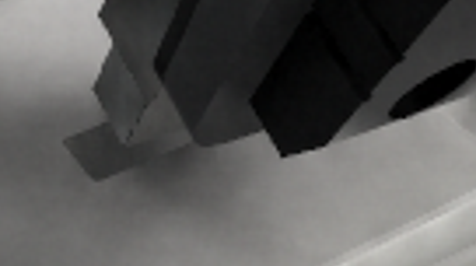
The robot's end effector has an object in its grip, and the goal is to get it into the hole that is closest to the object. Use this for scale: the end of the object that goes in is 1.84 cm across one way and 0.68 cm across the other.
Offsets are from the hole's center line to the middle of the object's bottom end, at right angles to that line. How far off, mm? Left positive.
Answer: -3 mm

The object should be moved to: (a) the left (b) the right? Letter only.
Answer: a

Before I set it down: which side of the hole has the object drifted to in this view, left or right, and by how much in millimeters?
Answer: Right, 3 millimeters

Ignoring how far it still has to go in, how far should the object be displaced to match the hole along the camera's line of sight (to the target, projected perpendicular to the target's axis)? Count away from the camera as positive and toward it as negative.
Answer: +3 mm

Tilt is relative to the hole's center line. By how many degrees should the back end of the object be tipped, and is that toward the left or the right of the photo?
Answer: 20°, toward the left.

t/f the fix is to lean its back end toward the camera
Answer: false
